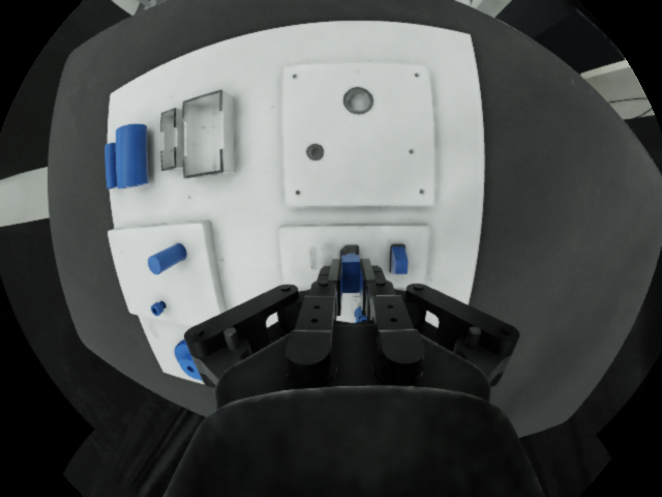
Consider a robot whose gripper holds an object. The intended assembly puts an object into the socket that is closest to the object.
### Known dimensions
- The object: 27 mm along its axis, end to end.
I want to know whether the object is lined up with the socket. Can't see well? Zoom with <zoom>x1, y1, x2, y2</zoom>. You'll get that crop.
<zoom>290, 210, 400, 320</zoom>
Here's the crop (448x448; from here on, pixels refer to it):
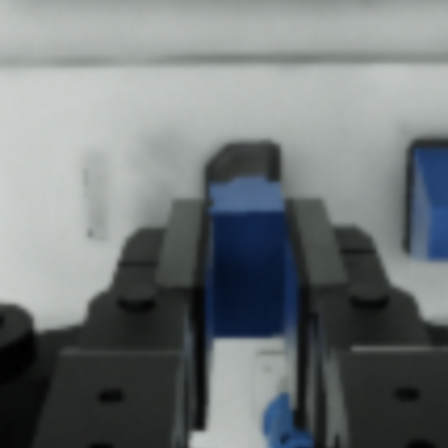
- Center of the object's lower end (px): [245, 223]
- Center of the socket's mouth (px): [243, 201]
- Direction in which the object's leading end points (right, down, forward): [0.06, -0.23, 0.97]
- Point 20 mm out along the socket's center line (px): [242, 240]
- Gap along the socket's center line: 5.4 mm
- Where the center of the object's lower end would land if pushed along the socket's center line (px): [245, 213]
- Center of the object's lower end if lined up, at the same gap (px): [242, 210]
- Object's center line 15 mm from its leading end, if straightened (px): [244, 255]
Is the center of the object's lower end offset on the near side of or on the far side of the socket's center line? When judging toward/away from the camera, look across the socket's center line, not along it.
Far side
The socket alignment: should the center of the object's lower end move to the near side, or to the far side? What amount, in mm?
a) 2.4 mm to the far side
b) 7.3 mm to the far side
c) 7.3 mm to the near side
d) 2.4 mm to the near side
d
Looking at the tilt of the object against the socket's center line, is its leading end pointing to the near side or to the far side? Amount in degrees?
3° to the far side
